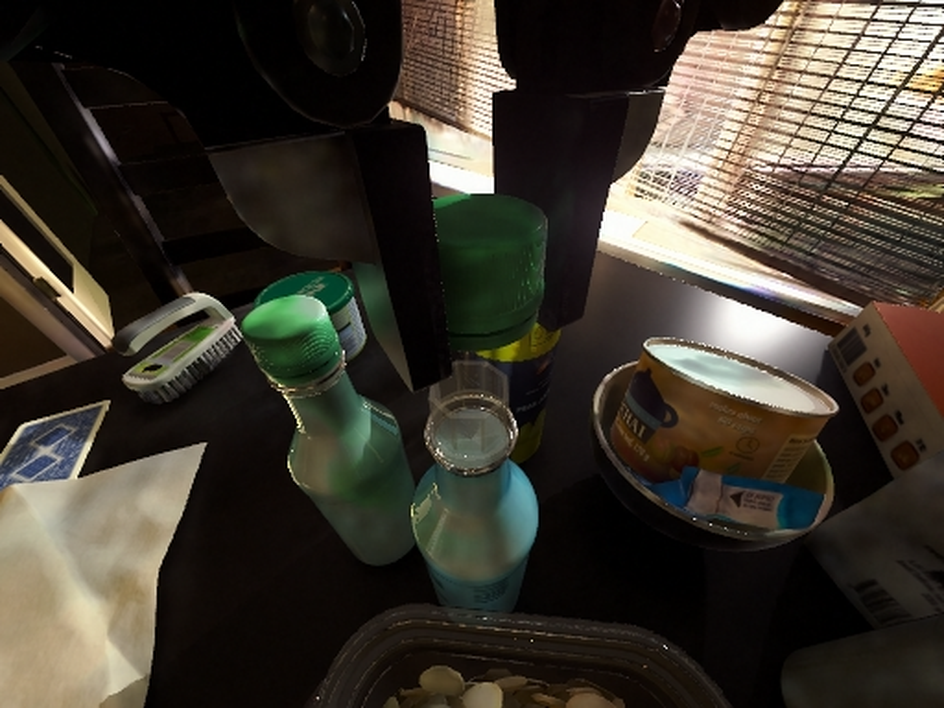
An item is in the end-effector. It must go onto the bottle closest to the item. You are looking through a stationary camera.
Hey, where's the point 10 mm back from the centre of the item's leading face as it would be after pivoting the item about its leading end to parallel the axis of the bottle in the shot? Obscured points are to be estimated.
(473,265)
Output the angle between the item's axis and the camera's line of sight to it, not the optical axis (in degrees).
55°
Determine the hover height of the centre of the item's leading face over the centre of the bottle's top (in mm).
23.3 mm
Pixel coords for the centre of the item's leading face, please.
(475,311)
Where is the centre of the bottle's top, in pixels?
(468,387)
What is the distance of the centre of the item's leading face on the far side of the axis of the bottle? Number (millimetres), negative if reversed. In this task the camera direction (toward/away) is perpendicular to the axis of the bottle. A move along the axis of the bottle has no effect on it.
-1.0
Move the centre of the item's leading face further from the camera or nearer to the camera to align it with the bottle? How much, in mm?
further, 1.0 mm
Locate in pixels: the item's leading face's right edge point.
(537,308)
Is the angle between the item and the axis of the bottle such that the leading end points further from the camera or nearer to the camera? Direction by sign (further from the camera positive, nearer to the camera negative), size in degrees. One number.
0
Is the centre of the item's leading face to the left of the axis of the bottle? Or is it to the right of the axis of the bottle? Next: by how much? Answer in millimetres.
right, 2.0 mm
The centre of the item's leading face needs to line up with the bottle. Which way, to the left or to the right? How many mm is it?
left, 2.0 mm
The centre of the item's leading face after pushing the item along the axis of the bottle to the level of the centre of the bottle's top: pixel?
(477,389)
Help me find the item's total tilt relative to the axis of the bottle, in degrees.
1°
